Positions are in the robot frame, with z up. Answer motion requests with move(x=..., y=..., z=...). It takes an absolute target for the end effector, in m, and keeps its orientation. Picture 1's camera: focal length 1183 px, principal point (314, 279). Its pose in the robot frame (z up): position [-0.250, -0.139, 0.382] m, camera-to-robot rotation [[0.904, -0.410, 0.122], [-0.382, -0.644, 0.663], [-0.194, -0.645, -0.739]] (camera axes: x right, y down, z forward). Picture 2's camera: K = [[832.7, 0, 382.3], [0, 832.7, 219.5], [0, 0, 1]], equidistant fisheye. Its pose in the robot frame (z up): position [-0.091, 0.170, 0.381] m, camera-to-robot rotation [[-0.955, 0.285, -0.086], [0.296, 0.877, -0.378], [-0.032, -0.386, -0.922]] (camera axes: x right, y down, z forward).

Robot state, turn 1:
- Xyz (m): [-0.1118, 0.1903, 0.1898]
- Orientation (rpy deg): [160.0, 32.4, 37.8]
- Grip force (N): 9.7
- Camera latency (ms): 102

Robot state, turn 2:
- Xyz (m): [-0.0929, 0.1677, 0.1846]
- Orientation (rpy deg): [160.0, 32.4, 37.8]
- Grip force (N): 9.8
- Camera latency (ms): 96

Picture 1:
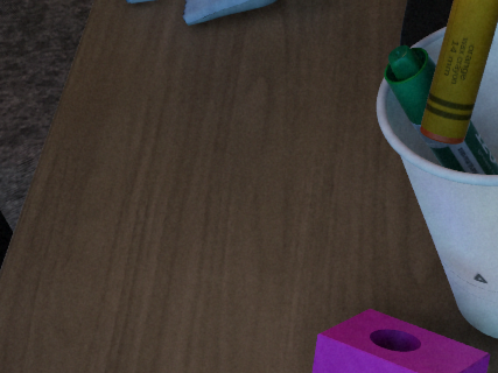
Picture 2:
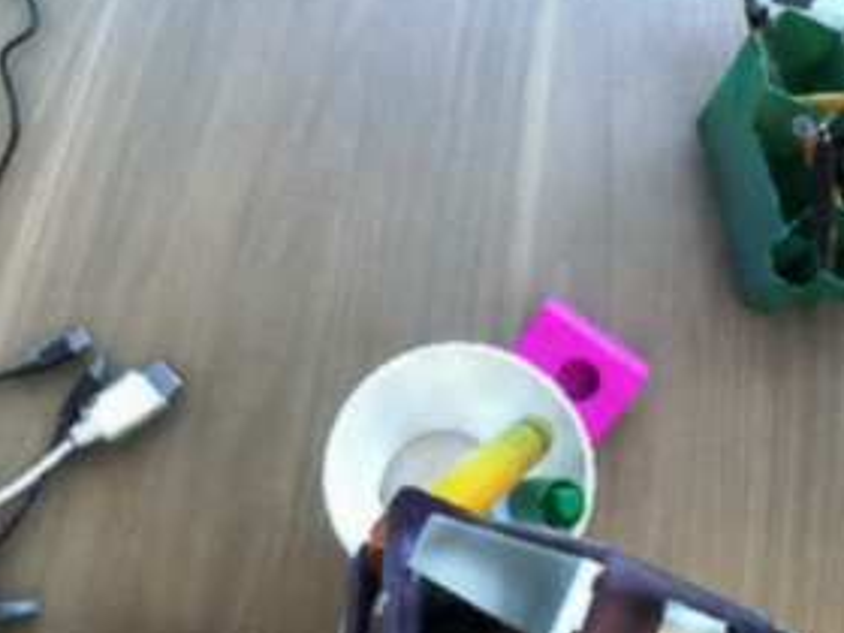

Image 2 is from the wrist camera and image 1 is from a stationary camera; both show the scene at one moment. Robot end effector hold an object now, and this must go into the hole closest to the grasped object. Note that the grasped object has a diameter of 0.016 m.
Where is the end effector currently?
[-0.0929, 0.1677, 0.1846]
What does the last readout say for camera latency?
96 ms
